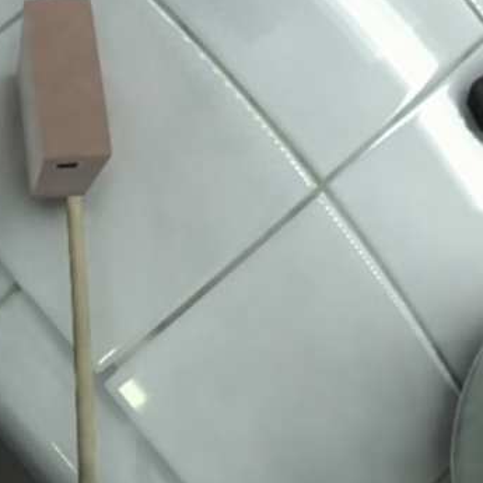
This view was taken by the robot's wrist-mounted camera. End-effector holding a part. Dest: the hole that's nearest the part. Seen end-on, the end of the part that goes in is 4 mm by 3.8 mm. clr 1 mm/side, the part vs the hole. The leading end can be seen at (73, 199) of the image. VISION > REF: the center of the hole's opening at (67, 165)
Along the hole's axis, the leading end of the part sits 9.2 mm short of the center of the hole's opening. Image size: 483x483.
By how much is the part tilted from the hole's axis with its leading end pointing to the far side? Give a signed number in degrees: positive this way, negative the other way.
15.3
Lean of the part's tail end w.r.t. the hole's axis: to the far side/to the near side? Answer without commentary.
near side
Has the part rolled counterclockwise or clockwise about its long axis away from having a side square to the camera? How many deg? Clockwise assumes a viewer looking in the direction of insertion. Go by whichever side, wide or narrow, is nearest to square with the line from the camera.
Can't tell exactly from this view: probably between 9.0° clockwise and 34.0° counterclockwise. A closer look or another angle would help.
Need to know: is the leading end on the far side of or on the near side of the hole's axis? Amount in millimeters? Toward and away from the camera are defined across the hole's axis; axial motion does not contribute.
0.2 mm to the far side
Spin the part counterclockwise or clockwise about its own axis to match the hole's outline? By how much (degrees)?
Can't tell exactly from this view: somewhere between 29.0° clockwise and 14.0° counterclockwise. A closer look or another angle would help.
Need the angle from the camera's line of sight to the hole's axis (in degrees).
77.3
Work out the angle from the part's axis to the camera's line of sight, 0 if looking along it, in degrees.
64.7
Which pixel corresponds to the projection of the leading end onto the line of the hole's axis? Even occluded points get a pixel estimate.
(71, 199)
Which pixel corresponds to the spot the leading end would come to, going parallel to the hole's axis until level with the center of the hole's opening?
(70, 165)
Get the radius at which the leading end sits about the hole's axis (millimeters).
0.7
